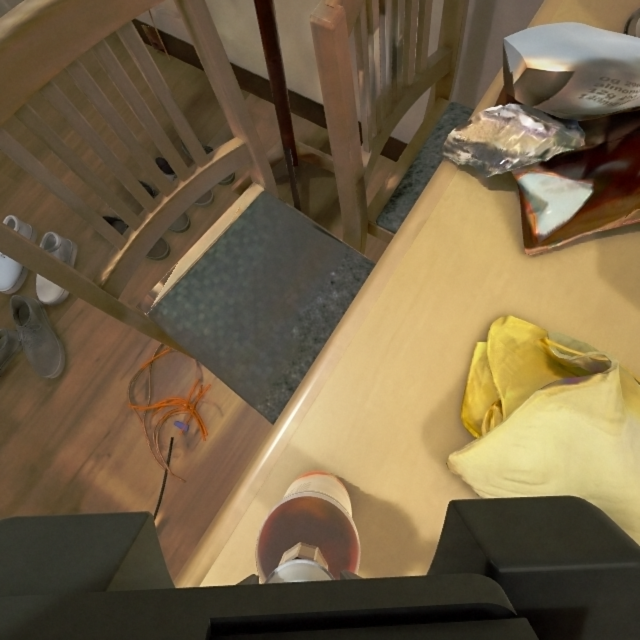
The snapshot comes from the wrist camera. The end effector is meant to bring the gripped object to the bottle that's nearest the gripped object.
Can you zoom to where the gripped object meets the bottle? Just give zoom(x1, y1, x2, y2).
zoom(230, 460, 410, 640)
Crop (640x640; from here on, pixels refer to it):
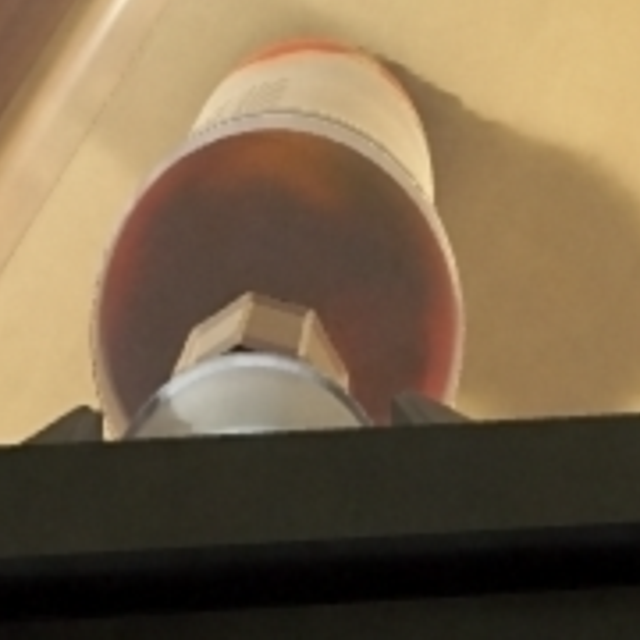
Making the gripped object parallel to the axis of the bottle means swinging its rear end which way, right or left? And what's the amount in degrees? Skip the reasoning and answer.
left, 5.0°
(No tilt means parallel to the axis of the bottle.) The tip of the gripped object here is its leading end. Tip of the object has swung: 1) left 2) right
1
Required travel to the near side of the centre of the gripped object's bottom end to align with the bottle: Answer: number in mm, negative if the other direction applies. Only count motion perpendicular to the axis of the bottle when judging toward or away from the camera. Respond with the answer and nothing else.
-7.4
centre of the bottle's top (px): (248, 439)
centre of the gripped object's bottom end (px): (248, 523)
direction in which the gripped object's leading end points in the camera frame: [-0.05, 0.32, 0.95]
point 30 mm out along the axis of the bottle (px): (222, 541)
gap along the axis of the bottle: 42.9 mm
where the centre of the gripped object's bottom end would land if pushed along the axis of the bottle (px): (279, 384)
